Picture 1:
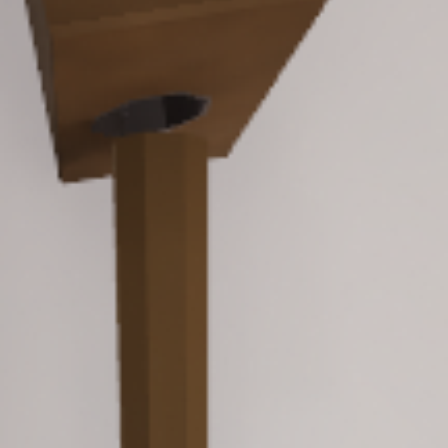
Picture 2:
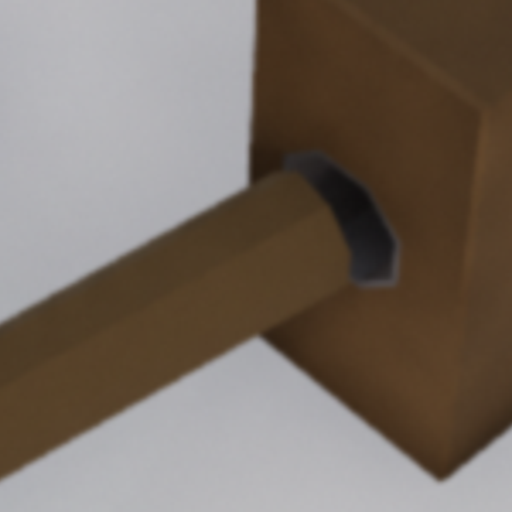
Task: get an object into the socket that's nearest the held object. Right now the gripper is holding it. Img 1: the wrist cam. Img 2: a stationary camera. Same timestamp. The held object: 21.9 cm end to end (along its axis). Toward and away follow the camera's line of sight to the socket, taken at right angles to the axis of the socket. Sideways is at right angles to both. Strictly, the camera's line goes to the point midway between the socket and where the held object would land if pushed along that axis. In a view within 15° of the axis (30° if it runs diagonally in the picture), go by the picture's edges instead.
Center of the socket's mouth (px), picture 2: [340, 219]
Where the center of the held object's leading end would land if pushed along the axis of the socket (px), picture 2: [342, 204]
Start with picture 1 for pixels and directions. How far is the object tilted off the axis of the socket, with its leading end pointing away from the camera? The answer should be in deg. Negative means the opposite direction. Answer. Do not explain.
0
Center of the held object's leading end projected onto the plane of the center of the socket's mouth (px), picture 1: [153, 110]
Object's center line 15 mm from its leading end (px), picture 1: [161, 316]
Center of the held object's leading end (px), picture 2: [312, 227]
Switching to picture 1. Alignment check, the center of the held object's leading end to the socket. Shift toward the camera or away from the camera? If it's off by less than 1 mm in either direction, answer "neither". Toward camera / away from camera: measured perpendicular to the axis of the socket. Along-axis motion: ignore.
Away
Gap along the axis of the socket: 2.9 mm
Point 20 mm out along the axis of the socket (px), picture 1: [187, 337]
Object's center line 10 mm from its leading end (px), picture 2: [190, 295]
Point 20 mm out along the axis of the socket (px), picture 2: [128, 380]
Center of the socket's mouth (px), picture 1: [151, 116]
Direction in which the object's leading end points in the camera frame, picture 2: [0.85, -0.45, 0.26]
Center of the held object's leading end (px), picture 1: [159, 144]
